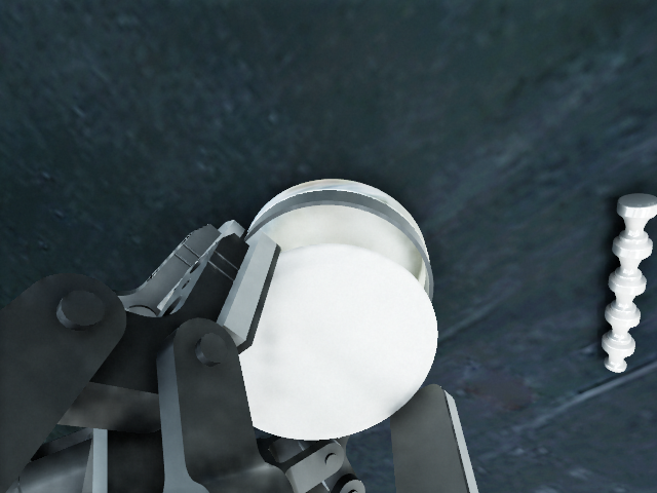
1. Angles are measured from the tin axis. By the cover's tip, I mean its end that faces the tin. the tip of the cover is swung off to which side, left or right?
left
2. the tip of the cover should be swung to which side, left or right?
right
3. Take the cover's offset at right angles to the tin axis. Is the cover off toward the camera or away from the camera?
away from the camera
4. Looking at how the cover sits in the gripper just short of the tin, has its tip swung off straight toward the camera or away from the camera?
Its tip has swung 9.7° away from the camera.
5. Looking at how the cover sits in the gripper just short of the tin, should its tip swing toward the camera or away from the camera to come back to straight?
Its tip should swing 9.7° toward the camera.
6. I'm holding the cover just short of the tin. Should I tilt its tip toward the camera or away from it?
Toward the camera.
